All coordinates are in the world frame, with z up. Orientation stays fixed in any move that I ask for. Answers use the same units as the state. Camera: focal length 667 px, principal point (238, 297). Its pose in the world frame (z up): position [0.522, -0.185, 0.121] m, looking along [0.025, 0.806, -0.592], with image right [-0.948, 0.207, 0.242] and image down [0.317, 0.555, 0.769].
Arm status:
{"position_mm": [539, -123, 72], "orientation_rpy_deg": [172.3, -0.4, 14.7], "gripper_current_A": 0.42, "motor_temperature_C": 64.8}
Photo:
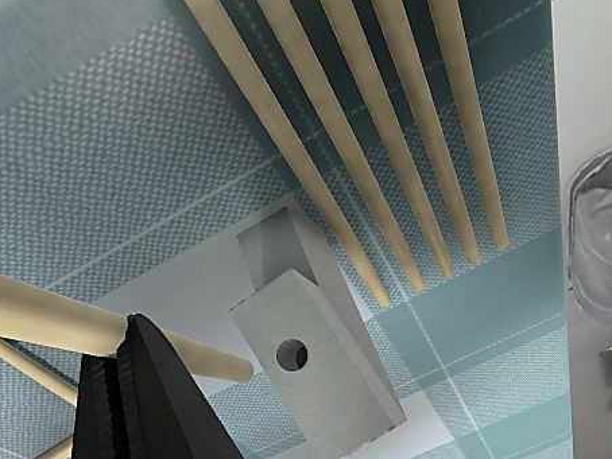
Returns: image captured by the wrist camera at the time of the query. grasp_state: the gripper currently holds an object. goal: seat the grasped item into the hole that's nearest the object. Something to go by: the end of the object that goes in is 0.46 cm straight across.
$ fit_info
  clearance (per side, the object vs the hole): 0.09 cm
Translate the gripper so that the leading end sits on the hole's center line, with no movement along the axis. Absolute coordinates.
[534, -125, 71]

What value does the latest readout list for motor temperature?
64.8 C
